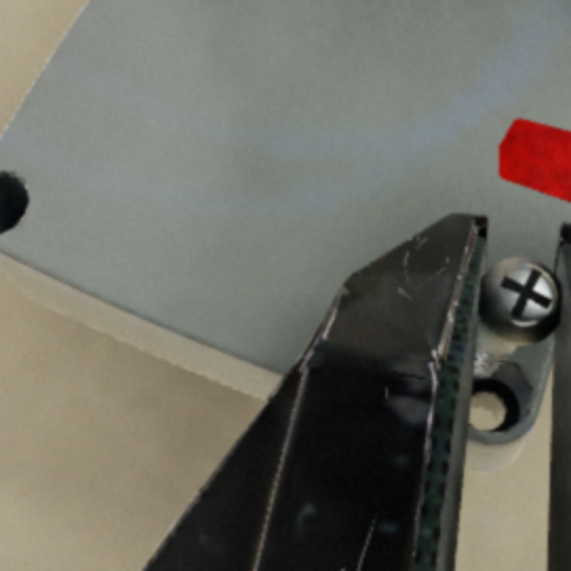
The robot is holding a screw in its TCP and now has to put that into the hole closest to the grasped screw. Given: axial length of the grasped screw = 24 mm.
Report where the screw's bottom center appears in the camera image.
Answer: (477, 362)
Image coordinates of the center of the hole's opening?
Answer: (491, 394)
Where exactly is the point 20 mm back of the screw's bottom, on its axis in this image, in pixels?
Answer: (516, 307)
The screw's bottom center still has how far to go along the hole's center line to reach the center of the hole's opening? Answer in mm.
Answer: Unclear from nearly end-on: about 0 to 5 mm. A side view would help.
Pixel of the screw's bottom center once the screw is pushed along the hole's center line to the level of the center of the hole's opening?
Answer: (475, 366)
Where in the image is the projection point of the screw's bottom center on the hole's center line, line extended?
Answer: (493, 391)
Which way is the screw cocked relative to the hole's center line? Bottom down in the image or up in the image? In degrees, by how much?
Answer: up, 1°
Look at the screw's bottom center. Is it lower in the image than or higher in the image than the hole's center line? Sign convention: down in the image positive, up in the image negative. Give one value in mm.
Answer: -3
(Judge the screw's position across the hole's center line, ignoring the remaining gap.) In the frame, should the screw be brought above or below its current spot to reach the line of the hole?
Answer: Below
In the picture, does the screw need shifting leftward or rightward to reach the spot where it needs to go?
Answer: It needs shifting rightward.
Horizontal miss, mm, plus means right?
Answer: -2 mm
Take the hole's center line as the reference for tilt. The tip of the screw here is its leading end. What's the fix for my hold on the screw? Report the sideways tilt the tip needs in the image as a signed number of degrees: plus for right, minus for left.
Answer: 4°
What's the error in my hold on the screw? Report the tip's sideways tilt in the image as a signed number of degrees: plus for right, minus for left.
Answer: -4°
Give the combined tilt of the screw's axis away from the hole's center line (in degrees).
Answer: 4°
